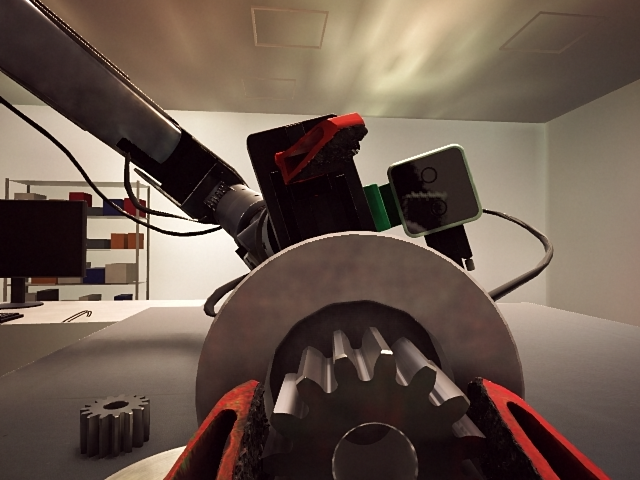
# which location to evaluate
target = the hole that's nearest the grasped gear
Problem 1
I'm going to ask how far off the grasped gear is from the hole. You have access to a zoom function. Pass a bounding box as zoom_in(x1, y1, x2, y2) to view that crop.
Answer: zoom_in(170, 120, 530, 480)
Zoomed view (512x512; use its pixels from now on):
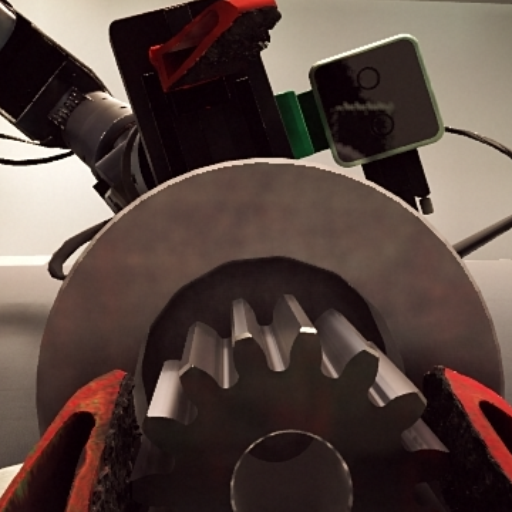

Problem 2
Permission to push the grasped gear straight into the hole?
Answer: No. Move the grasped gear 3.9 mm toward the camera. Then slide it straight in.
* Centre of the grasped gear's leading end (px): [274, 416]
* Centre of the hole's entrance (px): [269, 393]
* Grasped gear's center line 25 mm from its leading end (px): [291, 491]
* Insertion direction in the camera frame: [0.02, 0.02, 1.00]
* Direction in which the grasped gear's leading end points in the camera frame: [0.02, 0.03, 1.00]
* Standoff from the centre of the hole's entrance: 0.8 mm
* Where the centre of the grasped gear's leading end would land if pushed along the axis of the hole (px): [274, 415]
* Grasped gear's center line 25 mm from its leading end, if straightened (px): [291, 493]
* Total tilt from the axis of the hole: 1 deg
